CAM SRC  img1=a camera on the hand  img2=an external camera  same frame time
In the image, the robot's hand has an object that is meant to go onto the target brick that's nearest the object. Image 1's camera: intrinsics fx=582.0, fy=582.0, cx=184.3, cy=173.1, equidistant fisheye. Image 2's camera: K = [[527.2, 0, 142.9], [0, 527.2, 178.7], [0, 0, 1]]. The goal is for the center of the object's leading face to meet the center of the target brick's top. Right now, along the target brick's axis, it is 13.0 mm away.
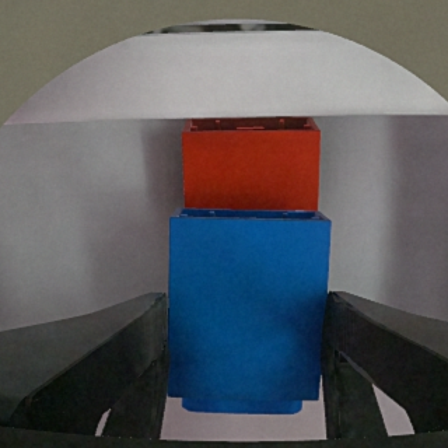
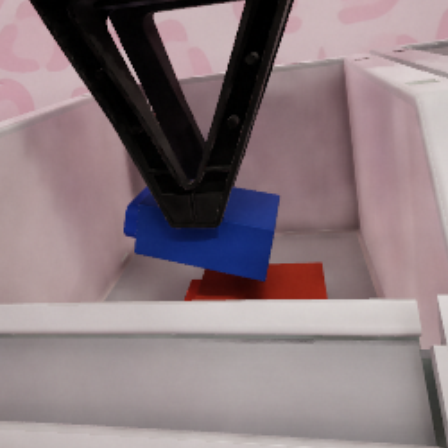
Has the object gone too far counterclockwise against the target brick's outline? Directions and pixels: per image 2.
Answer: No
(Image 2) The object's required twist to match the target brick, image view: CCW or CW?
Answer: CCW
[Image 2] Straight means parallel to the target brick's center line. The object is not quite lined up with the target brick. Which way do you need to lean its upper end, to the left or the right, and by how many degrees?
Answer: To the left, 14.3°
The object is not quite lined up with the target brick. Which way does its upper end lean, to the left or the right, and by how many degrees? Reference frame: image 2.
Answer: To the right, 14.3°
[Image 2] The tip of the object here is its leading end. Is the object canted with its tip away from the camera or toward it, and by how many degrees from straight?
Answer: Tip away from the camera, 2.6°
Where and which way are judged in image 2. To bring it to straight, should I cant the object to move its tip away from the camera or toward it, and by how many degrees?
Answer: Tip toward the camera, 2.6°
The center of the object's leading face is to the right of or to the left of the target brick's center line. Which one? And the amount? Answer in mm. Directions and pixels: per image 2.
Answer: 15 mm left
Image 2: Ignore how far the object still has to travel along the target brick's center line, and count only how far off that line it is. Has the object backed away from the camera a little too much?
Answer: Yes
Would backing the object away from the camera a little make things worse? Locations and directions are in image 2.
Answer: Yes
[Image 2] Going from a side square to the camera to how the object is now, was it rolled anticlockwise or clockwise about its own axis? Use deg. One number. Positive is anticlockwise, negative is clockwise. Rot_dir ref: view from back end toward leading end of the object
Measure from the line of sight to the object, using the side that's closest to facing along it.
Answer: -6.7
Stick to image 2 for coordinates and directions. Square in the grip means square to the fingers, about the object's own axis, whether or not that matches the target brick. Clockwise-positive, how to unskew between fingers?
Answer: -1.9°
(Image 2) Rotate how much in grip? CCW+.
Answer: +1.9°
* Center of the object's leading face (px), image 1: (245, 293)
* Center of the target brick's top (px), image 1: (251, 210)
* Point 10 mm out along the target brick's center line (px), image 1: (252, 227)
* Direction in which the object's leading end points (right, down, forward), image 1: [0.08, -0.05, 1.00]
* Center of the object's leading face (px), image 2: (207, 246)
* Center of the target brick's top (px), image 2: (259, 285)
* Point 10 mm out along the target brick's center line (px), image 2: (256, 255)
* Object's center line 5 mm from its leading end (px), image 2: (209, 231)
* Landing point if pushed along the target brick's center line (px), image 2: (212, 284)
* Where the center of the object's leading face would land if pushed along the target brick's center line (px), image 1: (245, 268)
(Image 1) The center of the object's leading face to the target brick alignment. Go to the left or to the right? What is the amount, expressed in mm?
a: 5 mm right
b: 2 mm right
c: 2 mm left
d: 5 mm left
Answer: b
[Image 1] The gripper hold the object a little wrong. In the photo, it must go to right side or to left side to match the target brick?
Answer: Right side
